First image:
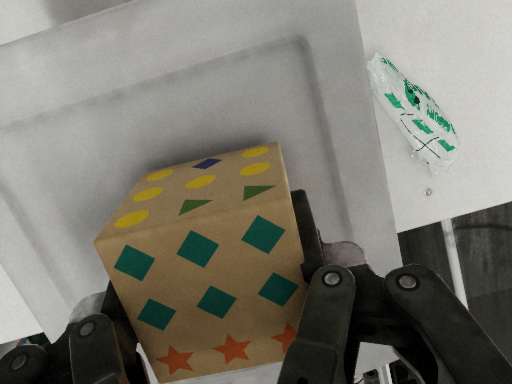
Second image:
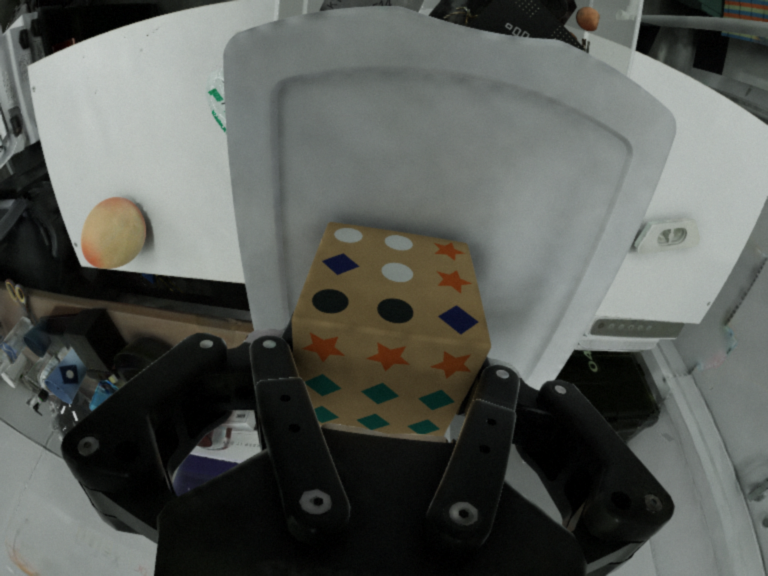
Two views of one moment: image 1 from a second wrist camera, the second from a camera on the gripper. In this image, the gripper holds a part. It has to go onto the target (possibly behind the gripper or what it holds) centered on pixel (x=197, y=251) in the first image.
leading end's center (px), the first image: (228, 217)
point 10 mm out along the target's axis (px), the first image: (194, 263)
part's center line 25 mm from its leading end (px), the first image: (224, 246)
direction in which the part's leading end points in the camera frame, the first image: [0.00, -0.39, 0.92]
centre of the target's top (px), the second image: (437, 262)
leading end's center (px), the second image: (388, 286)
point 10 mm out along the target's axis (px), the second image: (439, 275)
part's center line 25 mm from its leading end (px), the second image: (385, 325)
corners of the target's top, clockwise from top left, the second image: (274, 60), (638, 125), (523, 382), (291, 359)
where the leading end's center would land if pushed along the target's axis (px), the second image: (389, 282)
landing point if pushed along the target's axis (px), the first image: (228, 214)
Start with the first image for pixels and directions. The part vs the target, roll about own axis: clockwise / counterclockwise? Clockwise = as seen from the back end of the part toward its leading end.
clockwise
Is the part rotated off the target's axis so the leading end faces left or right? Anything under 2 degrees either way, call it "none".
none
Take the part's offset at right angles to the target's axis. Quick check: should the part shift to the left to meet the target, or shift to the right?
It should shift to the left.
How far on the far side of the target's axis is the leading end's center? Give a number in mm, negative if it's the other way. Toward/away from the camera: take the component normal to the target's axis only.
-22
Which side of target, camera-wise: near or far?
Near.
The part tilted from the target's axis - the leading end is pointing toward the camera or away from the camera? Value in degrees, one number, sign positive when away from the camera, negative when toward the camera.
0
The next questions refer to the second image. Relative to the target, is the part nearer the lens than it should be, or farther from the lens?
Farther
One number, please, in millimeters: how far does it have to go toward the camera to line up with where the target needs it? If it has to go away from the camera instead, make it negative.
+11 mm
